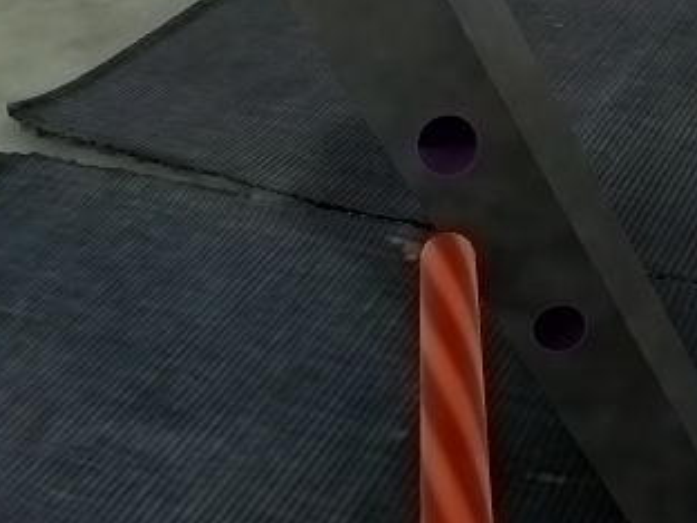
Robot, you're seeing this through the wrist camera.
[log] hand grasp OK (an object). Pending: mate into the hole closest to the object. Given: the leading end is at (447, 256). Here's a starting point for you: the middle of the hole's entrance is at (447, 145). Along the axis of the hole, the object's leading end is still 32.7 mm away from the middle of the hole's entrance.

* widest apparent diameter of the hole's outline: 61 px
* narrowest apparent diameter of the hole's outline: 59 px
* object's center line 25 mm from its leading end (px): (450, 350)
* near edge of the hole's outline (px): (447, 115)
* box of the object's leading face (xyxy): [420, 230, 475, 281]
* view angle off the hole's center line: 25 degrees
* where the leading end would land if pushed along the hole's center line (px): (448, 158)
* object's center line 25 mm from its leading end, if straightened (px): (447, 350)
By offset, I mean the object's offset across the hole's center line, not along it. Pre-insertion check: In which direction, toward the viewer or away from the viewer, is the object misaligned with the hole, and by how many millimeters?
Away from the viewer, 2 mm
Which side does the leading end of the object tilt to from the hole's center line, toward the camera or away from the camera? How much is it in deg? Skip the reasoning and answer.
0 degrees
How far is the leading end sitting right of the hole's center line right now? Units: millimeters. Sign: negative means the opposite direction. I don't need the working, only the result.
0
